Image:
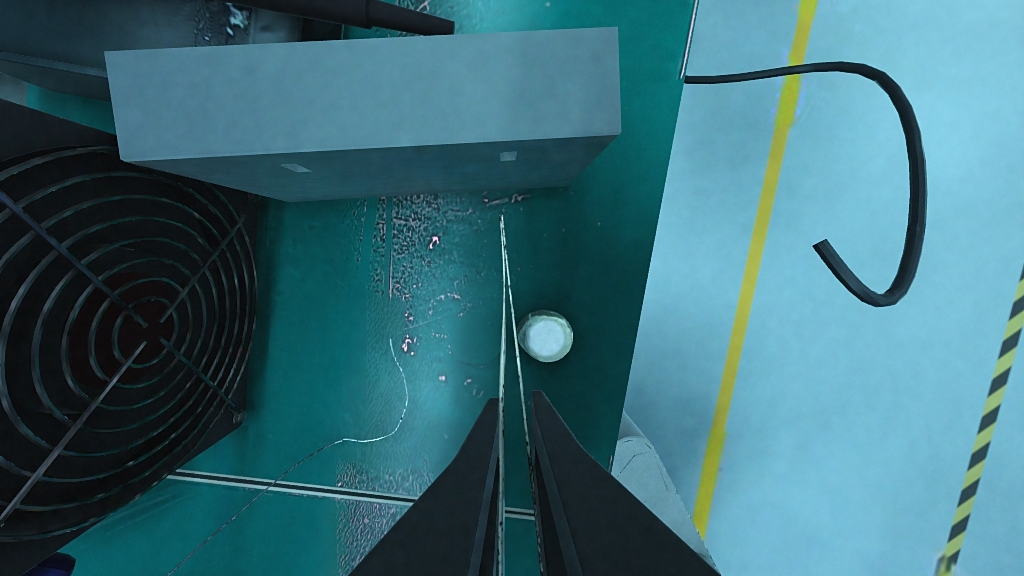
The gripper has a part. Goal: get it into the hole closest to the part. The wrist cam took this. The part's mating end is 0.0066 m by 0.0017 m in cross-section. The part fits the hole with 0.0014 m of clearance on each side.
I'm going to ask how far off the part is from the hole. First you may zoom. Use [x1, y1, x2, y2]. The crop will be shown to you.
[410, 140, 590, 320]
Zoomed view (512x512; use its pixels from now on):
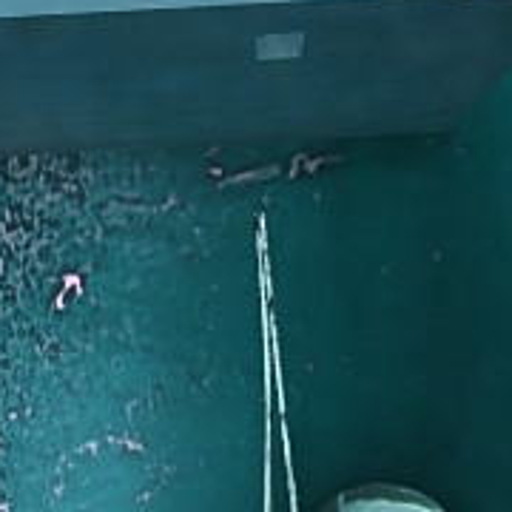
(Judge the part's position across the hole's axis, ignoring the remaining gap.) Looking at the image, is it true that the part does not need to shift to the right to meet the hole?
No
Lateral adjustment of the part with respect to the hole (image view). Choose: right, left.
Right
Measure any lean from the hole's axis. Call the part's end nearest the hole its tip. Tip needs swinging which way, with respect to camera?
Toward the camera.
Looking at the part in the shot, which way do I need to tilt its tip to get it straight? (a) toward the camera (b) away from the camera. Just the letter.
a
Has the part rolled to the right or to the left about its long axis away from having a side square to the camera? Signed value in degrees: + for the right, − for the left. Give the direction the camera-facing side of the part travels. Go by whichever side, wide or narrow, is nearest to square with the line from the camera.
-2
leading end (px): (260, 219)
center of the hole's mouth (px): (279, 46)
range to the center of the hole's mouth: 12.7 cm
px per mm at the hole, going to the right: 8.9
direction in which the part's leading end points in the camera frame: [-0.06, -0.98, 0.17]
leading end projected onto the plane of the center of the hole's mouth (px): (249, 47)
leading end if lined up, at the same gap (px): (290, 218)
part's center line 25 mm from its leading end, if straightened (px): (273, 437)
